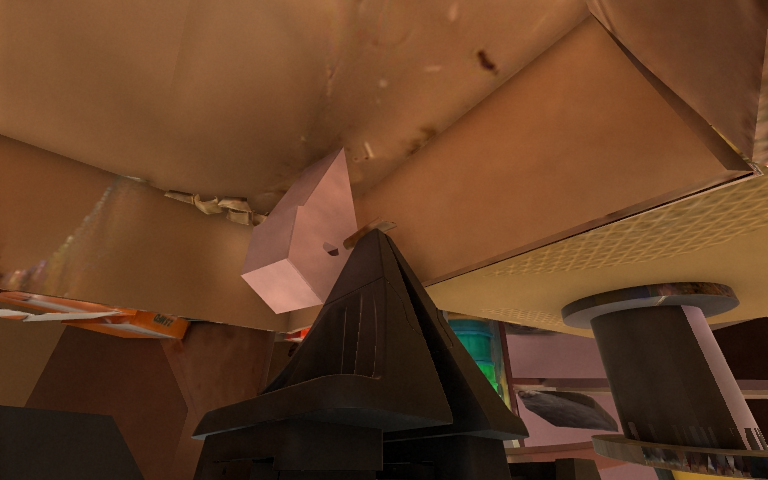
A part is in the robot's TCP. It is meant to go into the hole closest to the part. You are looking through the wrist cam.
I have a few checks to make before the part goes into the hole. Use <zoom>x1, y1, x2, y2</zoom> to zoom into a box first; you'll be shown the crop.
<zoom>300, 200, 400, 300</zoom>
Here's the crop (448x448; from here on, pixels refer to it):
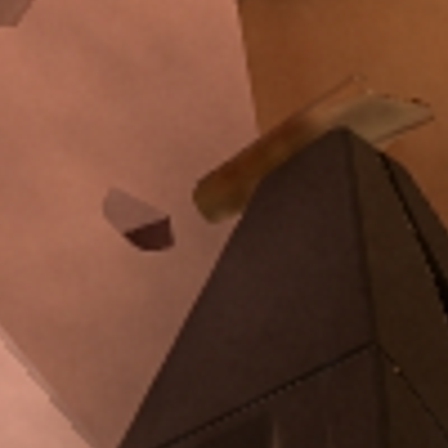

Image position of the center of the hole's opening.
[138, 223]

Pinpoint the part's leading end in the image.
[199, 205]

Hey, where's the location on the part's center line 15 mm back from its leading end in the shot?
[338, 135]

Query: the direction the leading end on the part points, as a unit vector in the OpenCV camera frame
[-0.87, 0.43, 0.23]

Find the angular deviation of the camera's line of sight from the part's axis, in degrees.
69

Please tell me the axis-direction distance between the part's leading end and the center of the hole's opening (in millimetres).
1.5

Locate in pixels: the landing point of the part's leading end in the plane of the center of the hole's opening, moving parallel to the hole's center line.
[188, 209]

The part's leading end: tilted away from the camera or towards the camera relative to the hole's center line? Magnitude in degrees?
19 degrees towards

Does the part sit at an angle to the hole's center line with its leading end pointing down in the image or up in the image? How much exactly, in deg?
7 degrees down

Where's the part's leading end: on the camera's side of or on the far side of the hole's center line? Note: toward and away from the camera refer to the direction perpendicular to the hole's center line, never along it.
Far side

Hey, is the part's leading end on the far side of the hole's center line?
Yes
